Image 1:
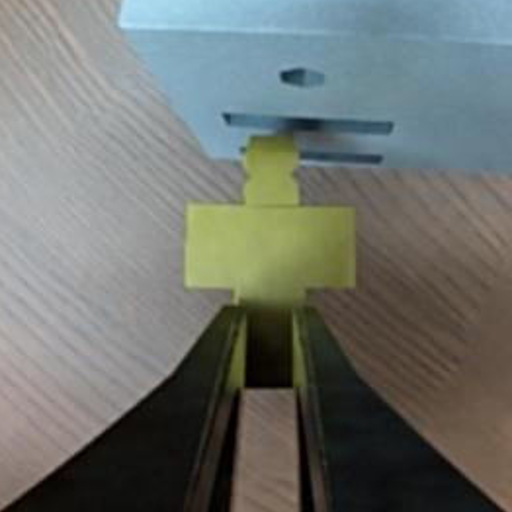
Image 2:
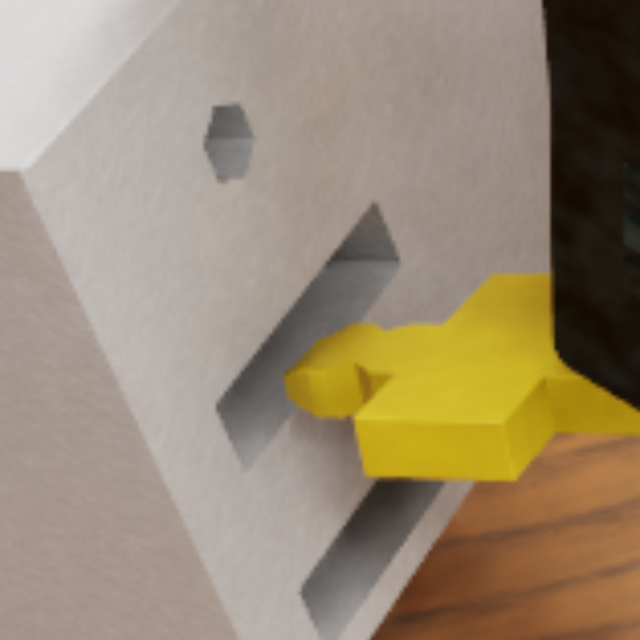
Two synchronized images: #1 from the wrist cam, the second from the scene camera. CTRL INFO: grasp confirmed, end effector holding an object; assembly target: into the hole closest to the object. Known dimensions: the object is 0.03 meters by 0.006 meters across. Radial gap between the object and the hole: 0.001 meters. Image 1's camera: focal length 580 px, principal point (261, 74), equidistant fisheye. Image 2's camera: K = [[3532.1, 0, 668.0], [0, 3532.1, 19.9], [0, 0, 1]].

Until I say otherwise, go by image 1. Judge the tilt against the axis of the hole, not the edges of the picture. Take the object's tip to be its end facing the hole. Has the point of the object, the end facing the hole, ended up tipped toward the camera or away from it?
Toward the camera
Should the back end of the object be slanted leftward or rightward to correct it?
It should be slanted leftward.
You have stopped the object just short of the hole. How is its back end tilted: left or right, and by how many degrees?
Right, 5.1°
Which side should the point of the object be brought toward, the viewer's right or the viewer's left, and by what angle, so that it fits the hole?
The viewer's right, 5.1°
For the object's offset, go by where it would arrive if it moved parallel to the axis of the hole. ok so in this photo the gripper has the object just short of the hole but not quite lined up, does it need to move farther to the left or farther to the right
farther to the right
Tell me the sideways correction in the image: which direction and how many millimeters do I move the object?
Right, 7 mm
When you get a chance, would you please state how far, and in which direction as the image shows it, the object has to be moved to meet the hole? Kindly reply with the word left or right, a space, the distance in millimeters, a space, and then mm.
right 7 mm
